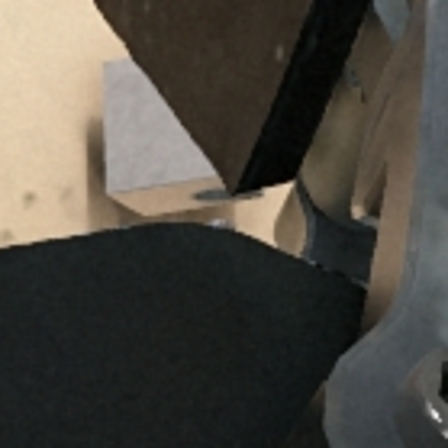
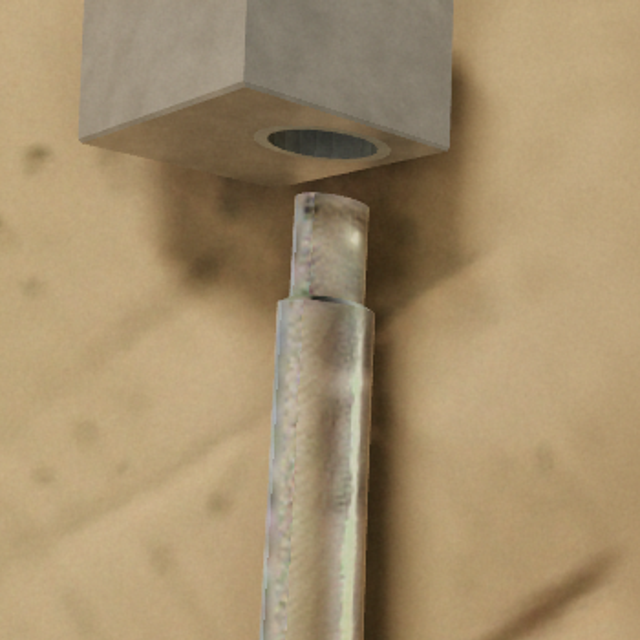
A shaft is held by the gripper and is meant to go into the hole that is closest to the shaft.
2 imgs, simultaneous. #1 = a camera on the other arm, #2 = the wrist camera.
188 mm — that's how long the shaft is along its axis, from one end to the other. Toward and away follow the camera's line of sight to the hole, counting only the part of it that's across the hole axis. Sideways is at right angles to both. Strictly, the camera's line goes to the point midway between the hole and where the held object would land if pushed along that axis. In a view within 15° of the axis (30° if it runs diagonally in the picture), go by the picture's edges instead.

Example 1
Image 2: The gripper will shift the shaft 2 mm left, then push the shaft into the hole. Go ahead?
Yes. It's already straight, so go ahead.
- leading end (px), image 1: (222, 223)
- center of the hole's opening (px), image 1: (216, 195)
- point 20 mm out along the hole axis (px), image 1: (218, 260)
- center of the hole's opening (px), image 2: (323, 144)
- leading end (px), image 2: (332, 201)
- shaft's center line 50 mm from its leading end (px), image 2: (317, 534)
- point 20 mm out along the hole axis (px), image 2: (319, 276)
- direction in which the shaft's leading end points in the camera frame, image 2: [0.04, -1.00, 0.06]
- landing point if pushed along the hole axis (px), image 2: (334, 145)
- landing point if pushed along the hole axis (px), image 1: (221, 195)
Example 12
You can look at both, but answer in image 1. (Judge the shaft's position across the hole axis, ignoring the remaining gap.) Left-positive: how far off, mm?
-1 mm
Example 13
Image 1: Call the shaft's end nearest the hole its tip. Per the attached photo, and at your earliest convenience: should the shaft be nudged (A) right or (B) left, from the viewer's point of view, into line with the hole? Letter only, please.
B
